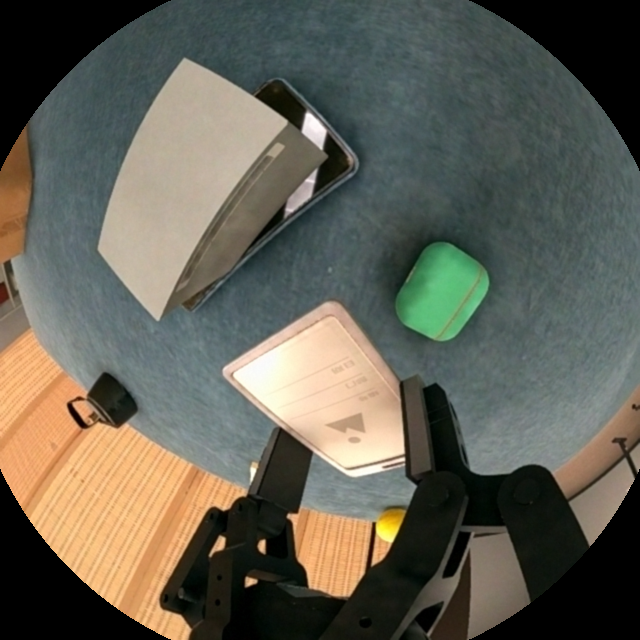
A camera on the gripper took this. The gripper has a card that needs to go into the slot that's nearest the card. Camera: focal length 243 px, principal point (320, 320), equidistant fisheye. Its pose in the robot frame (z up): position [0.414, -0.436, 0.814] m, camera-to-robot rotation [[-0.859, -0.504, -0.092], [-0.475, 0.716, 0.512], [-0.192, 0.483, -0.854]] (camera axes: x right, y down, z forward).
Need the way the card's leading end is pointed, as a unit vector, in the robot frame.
[0.92, -0.39, 0.03]
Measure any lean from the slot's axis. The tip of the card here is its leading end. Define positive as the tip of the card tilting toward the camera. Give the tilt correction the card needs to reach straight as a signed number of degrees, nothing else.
-6
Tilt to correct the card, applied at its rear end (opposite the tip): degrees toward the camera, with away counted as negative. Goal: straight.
6°
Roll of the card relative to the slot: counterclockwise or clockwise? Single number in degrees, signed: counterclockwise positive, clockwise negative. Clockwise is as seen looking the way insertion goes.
-1
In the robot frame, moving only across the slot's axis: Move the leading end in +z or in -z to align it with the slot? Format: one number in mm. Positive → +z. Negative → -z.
-9.6
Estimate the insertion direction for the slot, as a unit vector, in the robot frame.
[0.96, -0.26, 0.00]
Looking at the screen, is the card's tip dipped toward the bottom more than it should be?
No
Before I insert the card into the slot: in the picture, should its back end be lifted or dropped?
Lifted
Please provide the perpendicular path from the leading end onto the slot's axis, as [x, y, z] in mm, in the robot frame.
[-3.3, -12.3, -9.6]
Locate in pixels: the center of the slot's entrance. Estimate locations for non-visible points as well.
(217, 225)
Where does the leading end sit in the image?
(266, 339)
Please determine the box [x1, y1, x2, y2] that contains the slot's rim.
[179, 154, 274, 284]
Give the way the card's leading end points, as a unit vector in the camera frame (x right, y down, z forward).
[-0.61, -0.73, -0.31]
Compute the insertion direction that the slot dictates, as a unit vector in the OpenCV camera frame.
[-0.70, -0.67, -0.22]
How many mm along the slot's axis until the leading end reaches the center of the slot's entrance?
38.1 mm
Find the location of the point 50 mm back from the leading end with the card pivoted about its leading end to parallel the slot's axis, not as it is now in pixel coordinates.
(365, 421)
